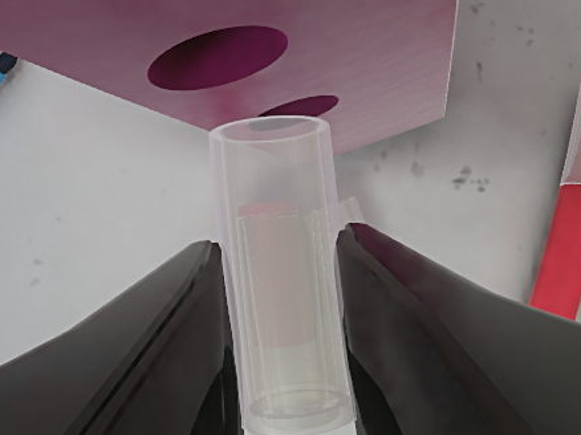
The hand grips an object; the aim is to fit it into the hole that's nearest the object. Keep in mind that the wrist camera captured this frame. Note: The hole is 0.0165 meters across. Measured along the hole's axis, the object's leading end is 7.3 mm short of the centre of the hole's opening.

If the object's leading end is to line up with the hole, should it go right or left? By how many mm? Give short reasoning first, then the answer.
Leading end at [269, 130], hole at [218, 61]
Gap along the axis ≈ 7.3 mm
Pushed straight in, it lands at [253, 77]
Its miss has a component of 29.2 px right
Scale that way ≈ 8.26 px/mm
Offset = 29.2 / 8.26 = 3.5 mm
Answer: 3.5 mm left

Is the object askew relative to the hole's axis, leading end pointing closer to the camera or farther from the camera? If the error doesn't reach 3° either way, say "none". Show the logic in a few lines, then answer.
If it were straight, the object would be seen about 77° from end-on
It's seen about 78° from end-on
Its rear end leans 78 - 77 = 1° farther from the camera, so its leading end points closer to the camera
Answer: none

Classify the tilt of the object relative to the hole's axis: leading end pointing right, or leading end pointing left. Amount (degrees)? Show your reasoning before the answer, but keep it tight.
Leading end at [269, 130]
30 mm back along its center line: [294, 370]
If it were straight, that would be at [342, 361]
The difference has a component of 48.7 px left
At about 8.29 px/mm, that's 48.7 / 8.29 = 5.9 mm
Its rear end leans asin(5.9 / 30) = 11° that way, so its leading end points right
Answer: 11° right

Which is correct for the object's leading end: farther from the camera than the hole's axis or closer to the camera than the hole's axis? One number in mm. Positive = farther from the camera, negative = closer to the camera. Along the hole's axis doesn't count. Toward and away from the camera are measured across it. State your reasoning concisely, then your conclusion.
Leading end at [269, 130], hole at [218, 61]
Gap along the axis ≈ 7.3 mm
Pushed straight in, it lands at [253, 77]
Its miss has a component of 24.8 px farther from the camera
Scale that way ≈ 2.88 px/mm
Offset = 24.8 / 2.88 = 8.6 mm
Answer: 8.6
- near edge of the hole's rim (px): [208, 32]
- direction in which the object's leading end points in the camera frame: [-0.11, -0.96, 0.26]
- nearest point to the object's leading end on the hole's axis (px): [234, 121]
